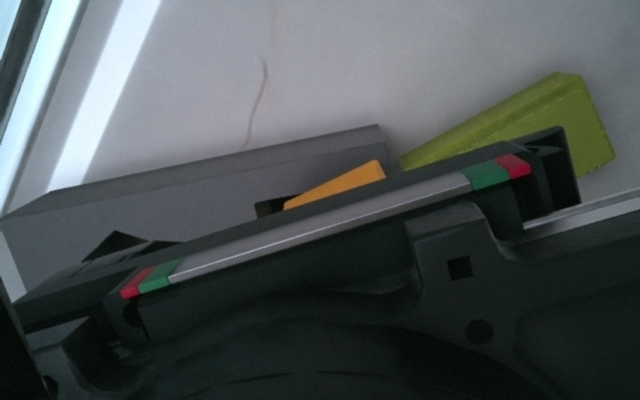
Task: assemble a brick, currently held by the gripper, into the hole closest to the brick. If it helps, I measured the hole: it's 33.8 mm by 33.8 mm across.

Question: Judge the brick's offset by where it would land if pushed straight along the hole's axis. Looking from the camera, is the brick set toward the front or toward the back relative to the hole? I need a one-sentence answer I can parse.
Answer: It is set toward the front.
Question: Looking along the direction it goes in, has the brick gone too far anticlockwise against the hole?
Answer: Yes
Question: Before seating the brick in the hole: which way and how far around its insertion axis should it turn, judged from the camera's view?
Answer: clockwise 15°
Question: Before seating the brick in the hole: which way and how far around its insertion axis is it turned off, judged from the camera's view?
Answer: counterclockwise 15°
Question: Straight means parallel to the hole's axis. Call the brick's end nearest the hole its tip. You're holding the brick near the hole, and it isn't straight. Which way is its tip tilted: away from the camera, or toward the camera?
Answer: toward
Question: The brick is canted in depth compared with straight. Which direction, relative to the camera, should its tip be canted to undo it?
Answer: Away from the camera
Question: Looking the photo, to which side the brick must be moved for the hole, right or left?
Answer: Left
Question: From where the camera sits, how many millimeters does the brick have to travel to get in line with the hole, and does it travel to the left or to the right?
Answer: 11.3 mm, to the left
